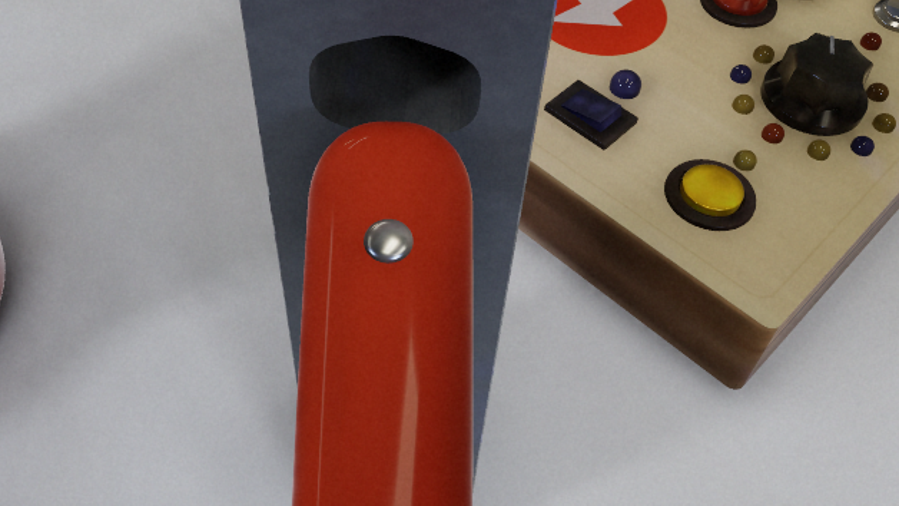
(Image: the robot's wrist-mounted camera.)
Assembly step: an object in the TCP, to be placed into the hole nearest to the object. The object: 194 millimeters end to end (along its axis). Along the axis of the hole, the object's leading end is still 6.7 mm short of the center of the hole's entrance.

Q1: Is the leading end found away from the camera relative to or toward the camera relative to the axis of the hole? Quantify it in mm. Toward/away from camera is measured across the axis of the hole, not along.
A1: 0 mm
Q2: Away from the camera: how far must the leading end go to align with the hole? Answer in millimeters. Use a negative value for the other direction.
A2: 0
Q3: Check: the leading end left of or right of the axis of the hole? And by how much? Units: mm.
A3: 0 mm
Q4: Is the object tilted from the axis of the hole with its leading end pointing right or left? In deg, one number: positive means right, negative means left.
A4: -4.9
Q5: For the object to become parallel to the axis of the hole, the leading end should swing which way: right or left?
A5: right
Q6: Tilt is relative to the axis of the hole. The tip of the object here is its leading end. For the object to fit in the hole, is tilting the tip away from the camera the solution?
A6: Yes
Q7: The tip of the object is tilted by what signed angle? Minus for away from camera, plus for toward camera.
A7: +9.3°
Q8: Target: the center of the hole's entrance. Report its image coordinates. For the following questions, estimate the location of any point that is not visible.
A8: (394, 89)
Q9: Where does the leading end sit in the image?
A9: (392, 129)
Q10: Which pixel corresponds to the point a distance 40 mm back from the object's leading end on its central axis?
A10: (382, 489)
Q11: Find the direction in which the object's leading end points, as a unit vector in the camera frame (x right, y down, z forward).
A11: [0.04, -0.87, 0.49]
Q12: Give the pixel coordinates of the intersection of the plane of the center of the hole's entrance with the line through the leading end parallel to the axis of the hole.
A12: (397, 87)
